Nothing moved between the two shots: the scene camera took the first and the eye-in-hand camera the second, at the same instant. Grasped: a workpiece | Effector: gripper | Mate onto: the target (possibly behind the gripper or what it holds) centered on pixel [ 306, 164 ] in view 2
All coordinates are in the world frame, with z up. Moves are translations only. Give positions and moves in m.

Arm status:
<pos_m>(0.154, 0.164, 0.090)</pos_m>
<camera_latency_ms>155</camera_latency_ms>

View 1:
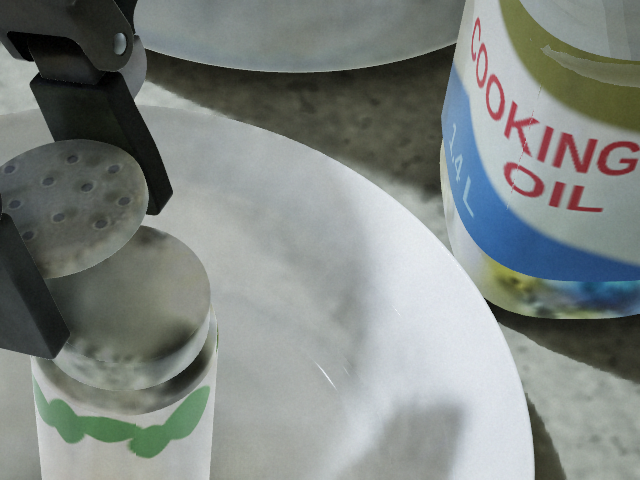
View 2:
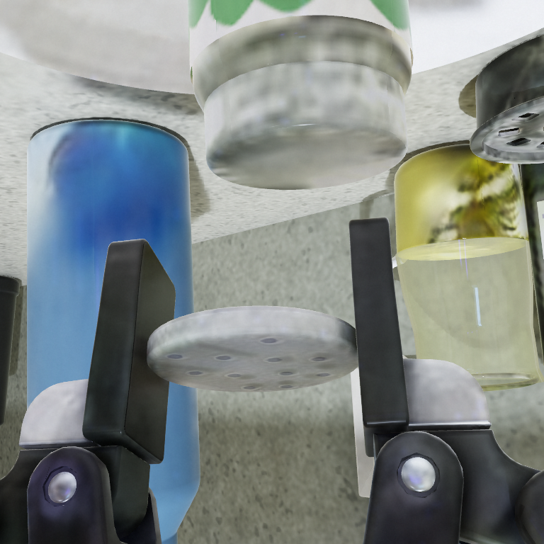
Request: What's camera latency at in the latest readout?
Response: 155 ms
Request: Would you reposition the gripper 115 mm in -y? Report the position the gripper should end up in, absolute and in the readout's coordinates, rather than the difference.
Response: (0.154, 0.049, 0.090)
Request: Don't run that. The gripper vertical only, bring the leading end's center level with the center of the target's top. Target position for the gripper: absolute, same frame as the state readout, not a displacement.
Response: (0.154, 0.164, 0.054)
